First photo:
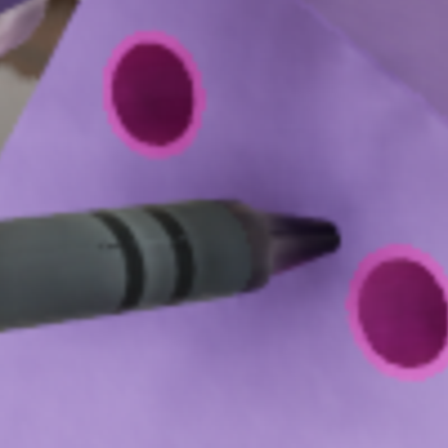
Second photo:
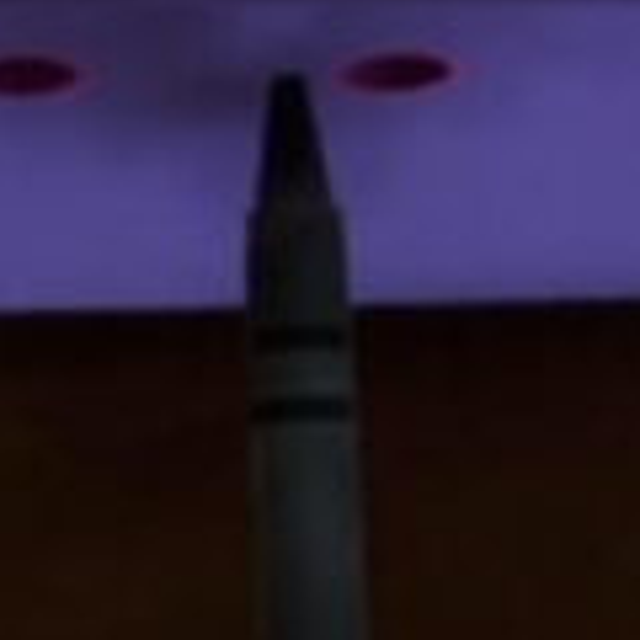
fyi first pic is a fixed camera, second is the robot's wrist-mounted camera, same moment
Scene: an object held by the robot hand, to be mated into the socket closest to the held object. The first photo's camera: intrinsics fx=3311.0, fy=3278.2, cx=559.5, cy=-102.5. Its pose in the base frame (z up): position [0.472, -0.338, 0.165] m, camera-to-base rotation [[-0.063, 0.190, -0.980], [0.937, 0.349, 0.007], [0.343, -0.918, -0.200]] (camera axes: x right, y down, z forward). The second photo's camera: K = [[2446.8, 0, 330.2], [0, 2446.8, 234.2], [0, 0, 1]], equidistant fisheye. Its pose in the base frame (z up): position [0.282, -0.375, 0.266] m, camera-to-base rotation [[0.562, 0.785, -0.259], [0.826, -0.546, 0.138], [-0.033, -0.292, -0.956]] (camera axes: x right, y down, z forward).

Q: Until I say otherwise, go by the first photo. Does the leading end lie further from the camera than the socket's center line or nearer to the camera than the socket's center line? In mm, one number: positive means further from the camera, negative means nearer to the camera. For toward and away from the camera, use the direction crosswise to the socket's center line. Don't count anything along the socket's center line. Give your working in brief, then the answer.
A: The first photo: leading end at (330, 235), socket at (403, 314)
The second photo: leading end at (287, 72), socket at (396, 74)
Let g be the gap along the axis, d the offset away from the first photo's camera, and s the offset downward in the first photo
s ≈ -7.0 mm
In the first photo it looks 4.8 mm out along the axis: 0.58 g + 0.81 d + 0.02 s = 4.8
In the second photo it looks -0.8 mm out along the axis: 0.94 g + 0.19 d + 0.3 s = -0.8
Solving: g = 0.2 mm, d = 6.0 mm
Final answer: +6.0
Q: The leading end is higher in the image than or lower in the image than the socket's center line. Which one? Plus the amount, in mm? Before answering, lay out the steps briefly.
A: Leading end at (330, 235), socket at (403, 314)
Gap along the axis ≈ 0.2 mm
Pushed straight in, it lands at (332, 235)
Its miss has a component of 87.7 px toward the top of the picture
Scale that way ≈ 12.52 px/mm
Offset = 87.7 / 12.52 = 7.0 mm
Final answer: 7.0 mm higher
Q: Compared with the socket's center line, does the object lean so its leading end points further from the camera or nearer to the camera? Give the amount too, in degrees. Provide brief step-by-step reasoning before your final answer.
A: If it were straight, the object would be seen about 37° from end-on
It's seen about 38° from end-on
Its rear end leans 38 - 37 = 1° further from the camera, so its leading end points nearer to the camera
Final answer: 1° nearer
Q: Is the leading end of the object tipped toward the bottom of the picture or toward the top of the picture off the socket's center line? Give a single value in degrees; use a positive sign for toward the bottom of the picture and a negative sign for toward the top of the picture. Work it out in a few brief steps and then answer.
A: Leading end at (330, 235)
30 mm back along its center line: (78, 271)
If it were straight, that would be at (84, 265)
The difference has a component of 5.2 px toward the bottom of the picture
At about 13.72 px/mm, that's 5.2 / 13.72 = 0.4 mm
Its rear end leans asin(0.4 / 30) = 1° that way, so its leading end points toward the top of the picture
Final answer: -1
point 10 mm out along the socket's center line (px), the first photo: (328, 326)
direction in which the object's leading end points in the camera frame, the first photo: [0.55, 0.00, 0.83]
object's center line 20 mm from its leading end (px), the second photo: (298, 311)
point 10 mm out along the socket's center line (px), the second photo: (404, 189)
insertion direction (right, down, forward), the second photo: [-0.06, -0.95, 0.29]
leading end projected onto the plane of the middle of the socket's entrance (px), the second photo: (287, 69)
